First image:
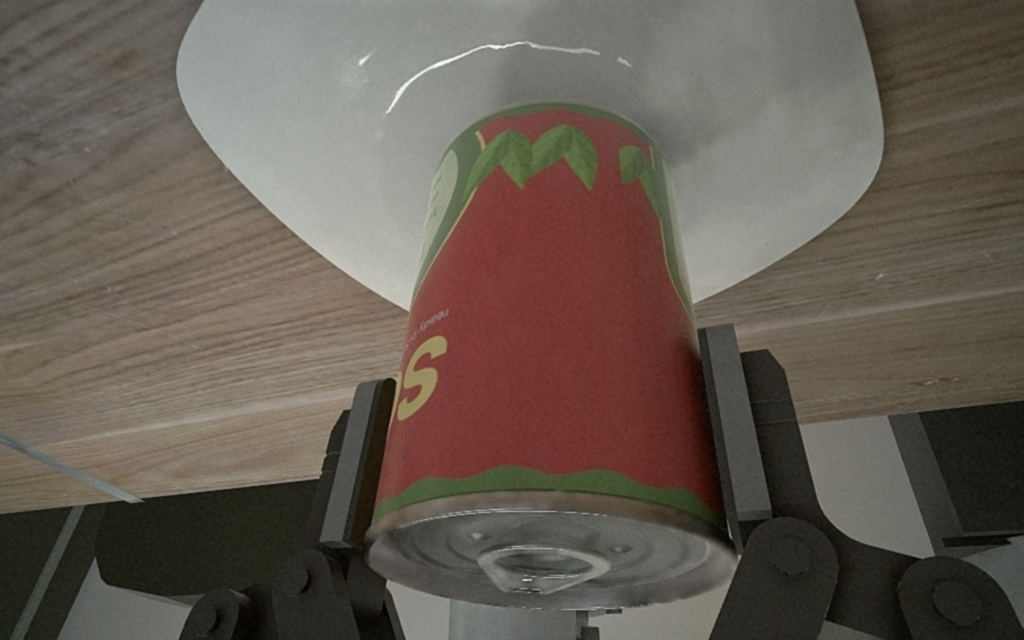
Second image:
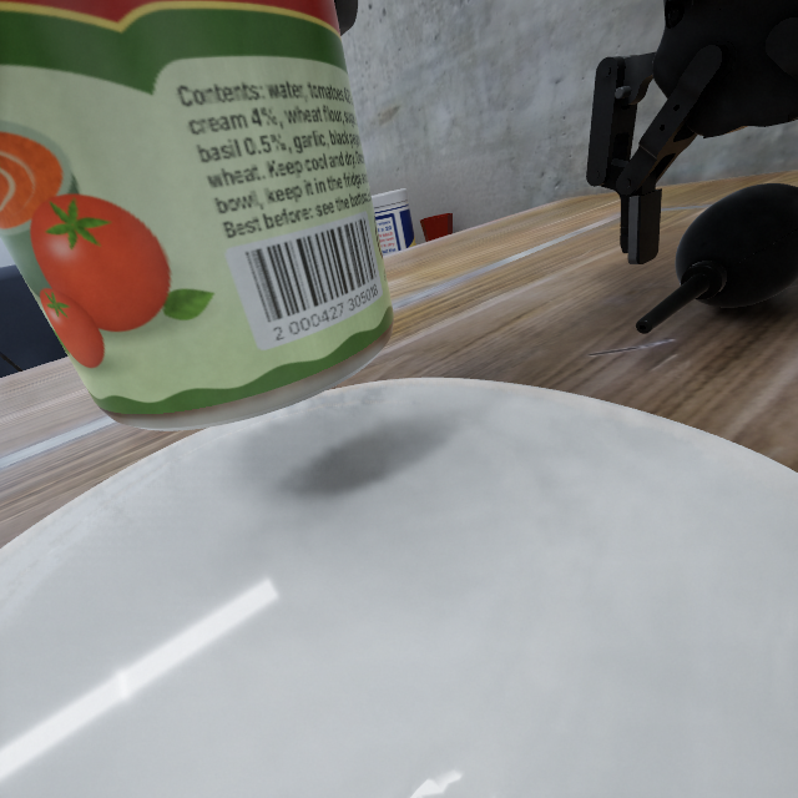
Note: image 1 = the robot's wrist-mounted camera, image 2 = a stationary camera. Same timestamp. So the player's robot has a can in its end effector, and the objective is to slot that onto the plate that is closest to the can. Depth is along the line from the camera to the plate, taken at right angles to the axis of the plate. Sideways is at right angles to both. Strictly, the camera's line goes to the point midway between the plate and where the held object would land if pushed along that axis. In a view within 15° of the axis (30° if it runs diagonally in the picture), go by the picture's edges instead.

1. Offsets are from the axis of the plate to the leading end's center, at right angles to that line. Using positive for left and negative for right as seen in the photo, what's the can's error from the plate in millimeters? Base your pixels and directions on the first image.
-6.4 mm

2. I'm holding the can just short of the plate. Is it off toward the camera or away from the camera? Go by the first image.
It's off toward the camera.

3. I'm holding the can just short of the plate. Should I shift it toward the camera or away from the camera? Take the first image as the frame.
I should shift it away from the camera.
